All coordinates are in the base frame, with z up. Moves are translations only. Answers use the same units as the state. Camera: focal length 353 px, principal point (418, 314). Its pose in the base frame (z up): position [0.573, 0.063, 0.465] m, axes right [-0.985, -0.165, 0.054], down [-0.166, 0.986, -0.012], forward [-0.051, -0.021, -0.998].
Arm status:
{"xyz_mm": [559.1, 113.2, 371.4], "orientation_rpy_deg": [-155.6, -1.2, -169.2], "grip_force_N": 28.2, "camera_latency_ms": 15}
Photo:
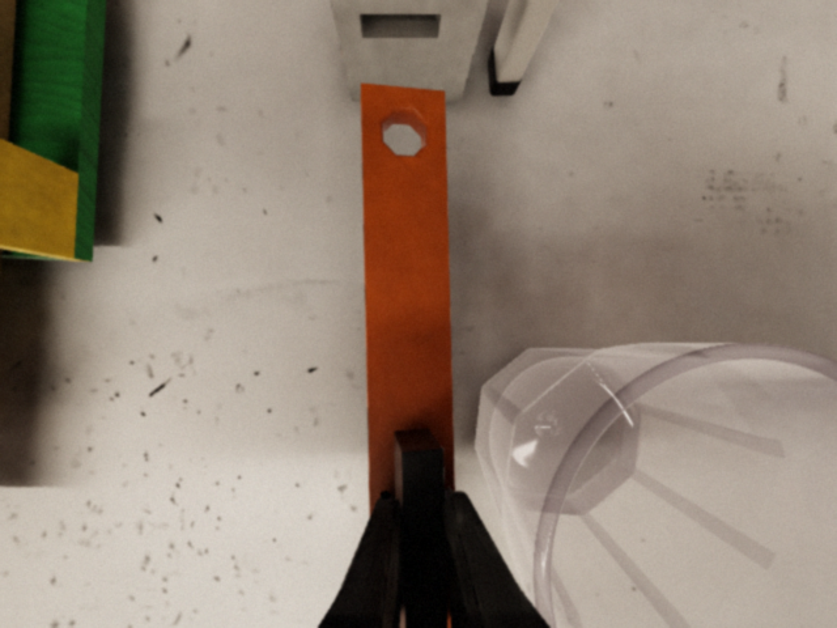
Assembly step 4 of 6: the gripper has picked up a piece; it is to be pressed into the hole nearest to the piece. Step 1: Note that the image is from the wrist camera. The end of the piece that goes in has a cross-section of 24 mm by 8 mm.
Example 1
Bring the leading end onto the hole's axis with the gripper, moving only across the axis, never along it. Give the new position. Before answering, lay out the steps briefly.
Now at [559.1, 113.2, 371.4]
Move by [-0.6, -0.1, -9.5]
x: 559.1 - 0.6 = 558.5
y: 113.2 - 0.1 = 113.1
z: 371.4 - 9.5 = 361.9
So: [558.5, 113.1, 361.9]
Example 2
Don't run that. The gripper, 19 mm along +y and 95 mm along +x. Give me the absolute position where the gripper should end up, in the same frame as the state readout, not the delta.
[654.1, 132.2, 371.4]
